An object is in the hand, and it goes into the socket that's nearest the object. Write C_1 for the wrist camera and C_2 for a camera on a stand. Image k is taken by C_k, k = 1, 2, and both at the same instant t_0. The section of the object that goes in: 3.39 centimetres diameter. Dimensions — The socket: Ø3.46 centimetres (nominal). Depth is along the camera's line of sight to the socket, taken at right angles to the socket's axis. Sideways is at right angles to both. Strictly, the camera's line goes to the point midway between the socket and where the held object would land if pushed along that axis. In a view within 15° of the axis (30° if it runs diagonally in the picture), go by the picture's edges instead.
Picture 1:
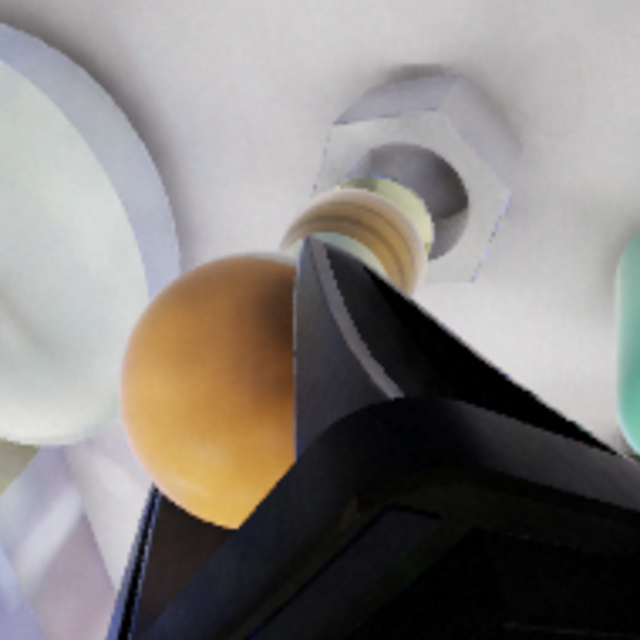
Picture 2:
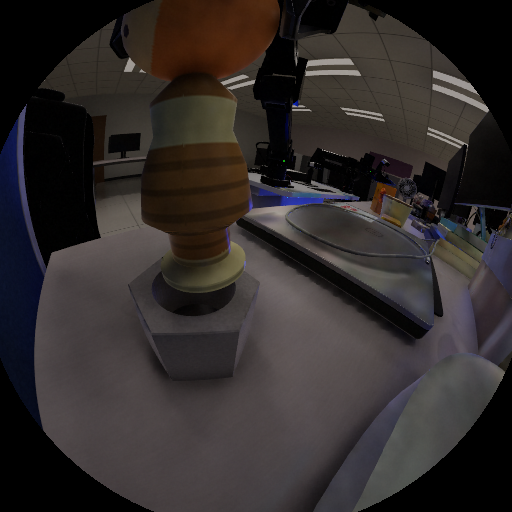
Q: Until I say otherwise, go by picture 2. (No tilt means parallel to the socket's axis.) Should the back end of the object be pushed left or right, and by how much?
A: Right, 7°

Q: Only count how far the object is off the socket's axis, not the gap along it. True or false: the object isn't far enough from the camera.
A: True

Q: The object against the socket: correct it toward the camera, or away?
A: away

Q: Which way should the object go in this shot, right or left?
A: It should go left.

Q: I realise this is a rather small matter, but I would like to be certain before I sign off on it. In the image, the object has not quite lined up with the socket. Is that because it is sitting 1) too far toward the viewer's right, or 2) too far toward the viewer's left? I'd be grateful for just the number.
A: 1
